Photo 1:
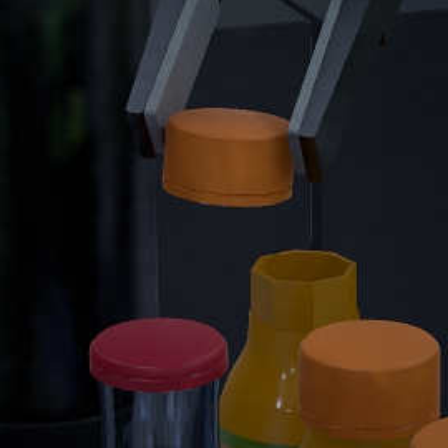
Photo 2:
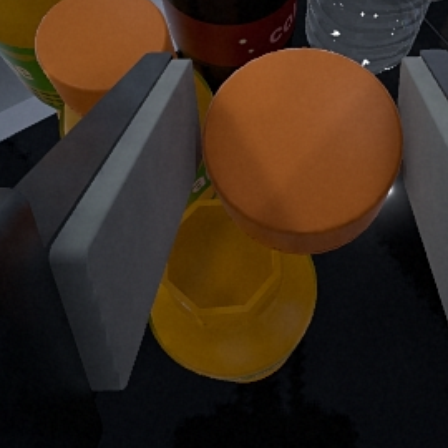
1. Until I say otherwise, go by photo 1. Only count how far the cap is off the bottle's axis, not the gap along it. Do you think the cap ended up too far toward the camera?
Yes
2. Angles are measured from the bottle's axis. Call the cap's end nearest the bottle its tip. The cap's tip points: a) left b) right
a
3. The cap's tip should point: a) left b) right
b
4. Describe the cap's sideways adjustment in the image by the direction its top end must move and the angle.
Left, 5°
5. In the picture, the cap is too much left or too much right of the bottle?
Too much left
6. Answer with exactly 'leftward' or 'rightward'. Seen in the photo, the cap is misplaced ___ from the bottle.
leftward
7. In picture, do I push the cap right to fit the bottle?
Yes
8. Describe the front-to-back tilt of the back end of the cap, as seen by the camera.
Leaning away from the camera
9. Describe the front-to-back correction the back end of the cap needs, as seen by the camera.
Leaning toward the camera
